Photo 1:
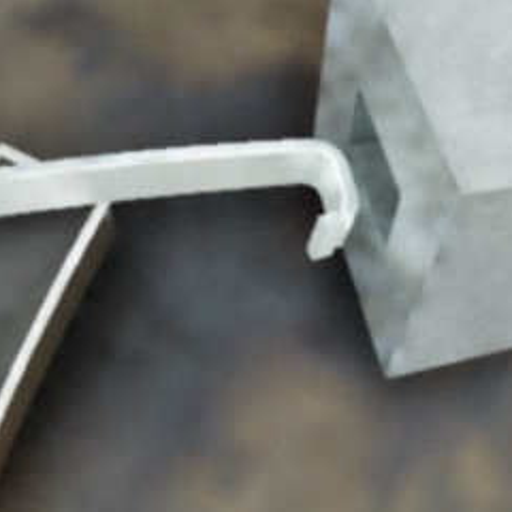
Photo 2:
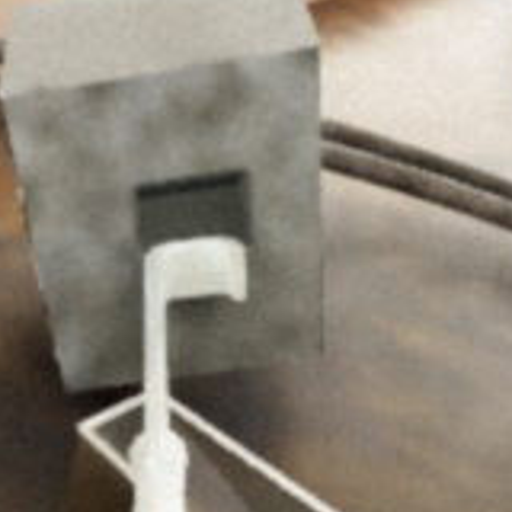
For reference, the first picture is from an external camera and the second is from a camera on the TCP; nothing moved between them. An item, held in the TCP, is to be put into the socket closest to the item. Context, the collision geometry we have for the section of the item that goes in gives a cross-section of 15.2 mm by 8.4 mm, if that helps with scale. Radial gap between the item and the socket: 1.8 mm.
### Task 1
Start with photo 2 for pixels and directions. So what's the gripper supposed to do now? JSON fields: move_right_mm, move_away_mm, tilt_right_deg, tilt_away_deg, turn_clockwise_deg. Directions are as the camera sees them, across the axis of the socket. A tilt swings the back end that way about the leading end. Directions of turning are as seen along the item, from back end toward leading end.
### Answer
{"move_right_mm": 0.5, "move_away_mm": -6.5, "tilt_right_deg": 0, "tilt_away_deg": 8, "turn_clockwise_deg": -1}
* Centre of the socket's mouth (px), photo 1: (372, 166)
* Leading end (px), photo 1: (346, 195)
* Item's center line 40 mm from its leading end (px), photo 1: (53, 225)
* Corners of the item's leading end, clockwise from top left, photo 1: (342, 142), (366, 214), (350, 247), (328, 179)
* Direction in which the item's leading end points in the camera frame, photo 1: [0.90, -0.14, 0.41]
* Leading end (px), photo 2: (194, 265)
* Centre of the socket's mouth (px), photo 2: (192, 216)
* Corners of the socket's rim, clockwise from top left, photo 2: (127, 186), (249, 167), (254, 245), (138, 262)
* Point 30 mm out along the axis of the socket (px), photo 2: (203, 314)
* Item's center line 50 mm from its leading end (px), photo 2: (208, 400)
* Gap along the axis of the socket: 2.7 mm
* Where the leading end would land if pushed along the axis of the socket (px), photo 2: (193, 257)
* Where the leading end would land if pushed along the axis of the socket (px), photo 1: (364, 192)
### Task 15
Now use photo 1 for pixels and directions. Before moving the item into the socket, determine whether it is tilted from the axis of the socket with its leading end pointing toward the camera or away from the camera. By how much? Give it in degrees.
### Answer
Away, 6.8°
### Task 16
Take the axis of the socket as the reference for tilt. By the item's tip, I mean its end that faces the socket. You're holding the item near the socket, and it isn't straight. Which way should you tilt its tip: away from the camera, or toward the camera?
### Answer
toward
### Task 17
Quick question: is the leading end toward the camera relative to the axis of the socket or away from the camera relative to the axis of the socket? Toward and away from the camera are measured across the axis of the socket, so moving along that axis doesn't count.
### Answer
Away
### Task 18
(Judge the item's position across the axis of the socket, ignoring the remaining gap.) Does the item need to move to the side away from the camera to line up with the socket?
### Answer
No
